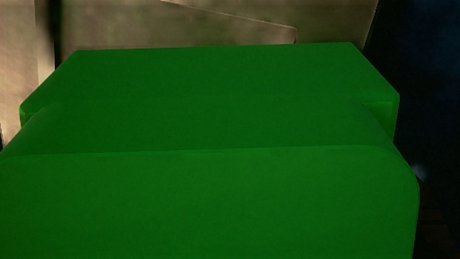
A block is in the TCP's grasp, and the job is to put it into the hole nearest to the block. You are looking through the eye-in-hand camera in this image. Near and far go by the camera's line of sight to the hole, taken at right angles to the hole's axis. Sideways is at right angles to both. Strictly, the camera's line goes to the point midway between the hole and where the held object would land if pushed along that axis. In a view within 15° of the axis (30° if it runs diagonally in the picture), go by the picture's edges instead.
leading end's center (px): (211, 165)
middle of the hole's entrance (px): (152, 107)
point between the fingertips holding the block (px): (210, 184)
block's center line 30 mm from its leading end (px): (209, 233)
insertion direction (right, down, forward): [0.17, -0.58, 0.79]
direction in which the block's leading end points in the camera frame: [-0.01, -0.40, 0.92]
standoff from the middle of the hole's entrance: 15.1 mm
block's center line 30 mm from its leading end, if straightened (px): (183, 256)
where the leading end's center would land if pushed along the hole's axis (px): (222, 130)
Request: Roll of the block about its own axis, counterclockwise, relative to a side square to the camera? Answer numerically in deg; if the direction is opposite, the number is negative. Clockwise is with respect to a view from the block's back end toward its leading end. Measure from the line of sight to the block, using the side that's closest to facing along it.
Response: 4
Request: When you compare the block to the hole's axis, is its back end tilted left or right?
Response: right
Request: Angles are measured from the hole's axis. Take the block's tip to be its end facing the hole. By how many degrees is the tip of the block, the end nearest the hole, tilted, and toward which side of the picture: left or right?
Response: 5° to the left
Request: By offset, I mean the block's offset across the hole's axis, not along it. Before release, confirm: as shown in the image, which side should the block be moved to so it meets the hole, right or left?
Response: Left
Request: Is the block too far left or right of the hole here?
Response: right
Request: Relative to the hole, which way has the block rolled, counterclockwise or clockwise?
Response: counterclockwise
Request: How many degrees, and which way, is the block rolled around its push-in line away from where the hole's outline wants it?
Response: 10° counterclockwise.
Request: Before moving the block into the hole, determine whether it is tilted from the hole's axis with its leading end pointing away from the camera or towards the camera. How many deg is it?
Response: away, 16°
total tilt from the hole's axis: 17°
